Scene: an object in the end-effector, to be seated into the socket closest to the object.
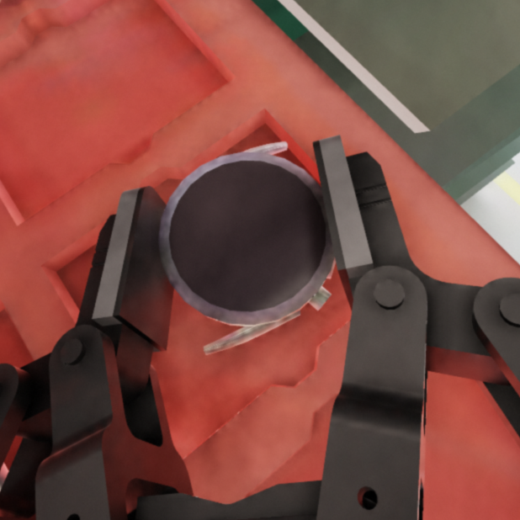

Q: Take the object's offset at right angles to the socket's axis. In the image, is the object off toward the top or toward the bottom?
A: Top
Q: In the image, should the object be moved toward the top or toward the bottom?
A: Bottom
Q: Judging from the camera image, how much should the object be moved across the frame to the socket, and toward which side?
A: 9.8 mm toward the left
